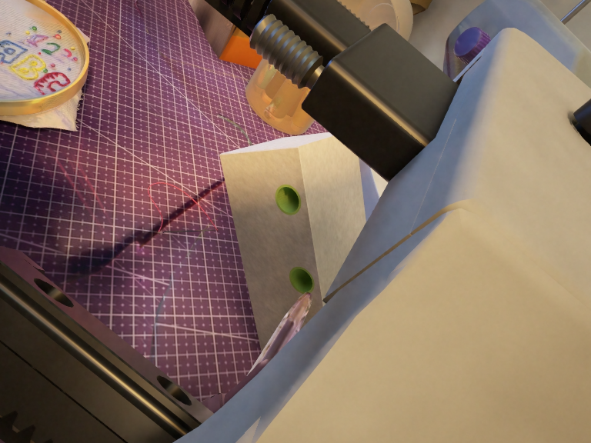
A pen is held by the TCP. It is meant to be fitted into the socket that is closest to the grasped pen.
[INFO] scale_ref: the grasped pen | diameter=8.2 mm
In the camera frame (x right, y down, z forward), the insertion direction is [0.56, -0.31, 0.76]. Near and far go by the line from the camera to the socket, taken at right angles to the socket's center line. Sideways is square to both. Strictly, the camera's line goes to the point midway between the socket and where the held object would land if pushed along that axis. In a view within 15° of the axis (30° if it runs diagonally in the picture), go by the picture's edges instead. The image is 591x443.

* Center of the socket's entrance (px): (301, 280)
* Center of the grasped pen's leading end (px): (309, 293)
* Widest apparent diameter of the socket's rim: 25 px
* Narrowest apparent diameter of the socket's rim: 18 px
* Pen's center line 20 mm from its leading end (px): (289, 327)
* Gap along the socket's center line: 3.2 mm
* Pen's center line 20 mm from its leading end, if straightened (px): (283, 315)
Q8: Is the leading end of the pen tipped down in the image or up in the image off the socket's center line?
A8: Up
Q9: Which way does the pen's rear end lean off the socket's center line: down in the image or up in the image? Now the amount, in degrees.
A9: 14.8 degrees down
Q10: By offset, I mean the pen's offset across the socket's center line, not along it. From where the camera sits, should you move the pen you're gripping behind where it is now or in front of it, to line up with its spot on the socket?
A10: Behind
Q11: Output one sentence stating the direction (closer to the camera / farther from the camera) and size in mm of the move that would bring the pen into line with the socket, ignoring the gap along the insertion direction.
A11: Move it 2.2 mm farther from the camera.
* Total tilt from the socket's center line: 16.0 degrees
